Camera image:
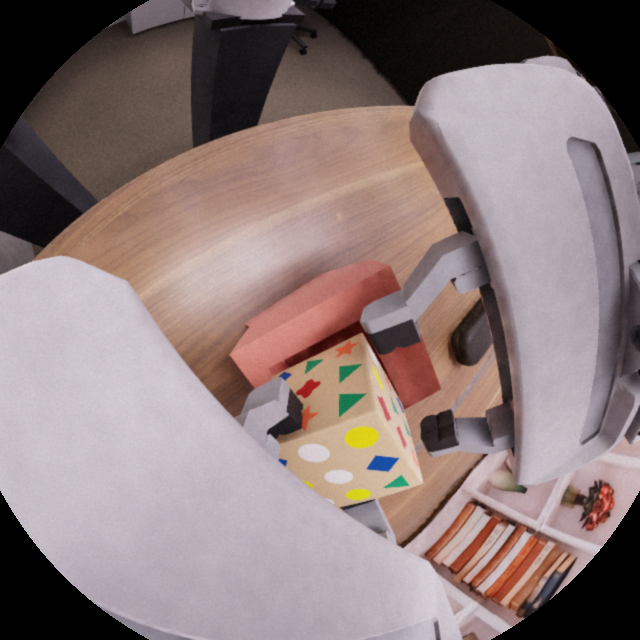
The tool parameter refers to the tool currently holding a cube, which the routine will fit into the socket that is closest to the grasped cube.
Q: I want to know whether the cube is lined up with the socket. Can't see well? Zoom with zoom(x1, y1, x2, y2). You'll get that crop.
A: zoom(190, 310, 480, 600)
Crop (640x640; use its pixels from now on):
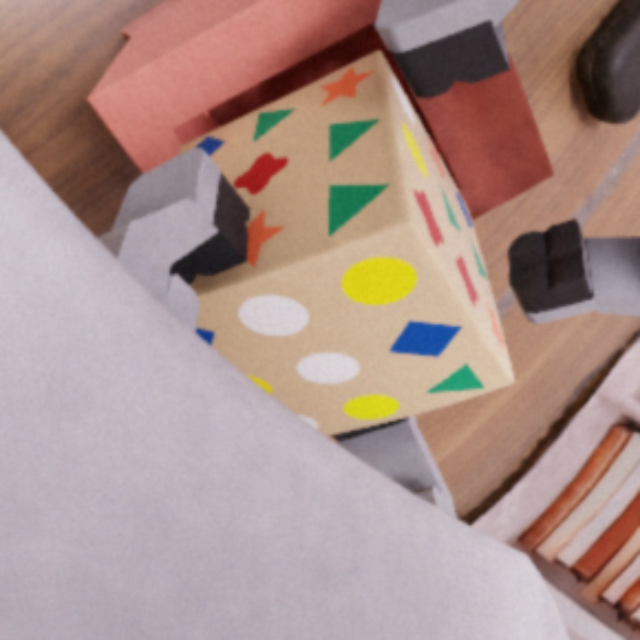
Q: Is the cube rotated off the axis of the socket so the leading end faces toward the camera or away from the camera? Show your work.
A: Leading end at (330, 181)
50 mm back along its center line: (328, 341)
If it were straight, that would be at (354, 327)
The difference has a component of 10.8 px away from the camera
At about 3.23 px/mm, that's 10.8 / 3.23 = 3.3 mm
Its tail end leans asin(3.3 / 50) = 4° that way, so its leading end points toward the camera
=> toward
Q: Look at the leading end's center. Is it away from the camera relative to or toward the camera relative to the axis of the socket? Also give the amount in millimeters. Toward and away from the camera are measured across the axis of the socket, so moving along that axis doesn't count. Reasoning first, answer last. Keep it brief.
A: Leading end at (330, 181), socket at (325, 164)
Gap along the axis ≈ 4.5 mm
Pushed straight in, it lands at (329, 172)
Its miss has a component of 7.7 px away from the camera
Scale that way ≈ 3.13 px/mm
Offset = 7.7 / 3.13 = 2.5 mm
=> away, 2.5 mm
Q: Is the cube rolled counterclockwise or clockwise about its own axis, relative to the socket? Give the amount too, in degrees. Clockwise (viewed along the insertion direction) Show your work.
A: Across its leading end, its midline runs from (240, 217) to (430, 137)
Matched to the socket, that would run from (239, 216) to (431, 138)
So it's rolled about 1° counterclockwise
=> counterclockwise, 1°
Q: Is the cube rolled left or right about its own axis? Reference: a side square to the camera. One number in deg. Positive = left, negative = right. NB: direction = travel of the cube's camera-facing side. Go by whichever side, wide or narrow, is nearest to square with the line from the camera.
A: +29
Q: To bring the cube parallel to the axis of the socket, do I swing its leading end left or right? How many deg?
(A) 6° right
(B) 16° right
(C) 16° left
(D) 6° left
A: D
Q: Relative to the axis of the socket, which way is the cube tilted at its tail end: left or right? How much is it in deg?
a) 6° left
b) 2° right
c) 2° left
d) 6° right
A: a
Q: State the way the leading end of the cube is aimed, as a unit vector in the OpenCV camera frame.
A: [0.07, -0.38, 0.92]
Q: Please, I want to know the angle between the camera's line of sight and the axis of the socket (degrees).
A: 33°
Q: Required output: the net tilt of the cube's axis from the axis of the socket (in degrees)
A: 7°
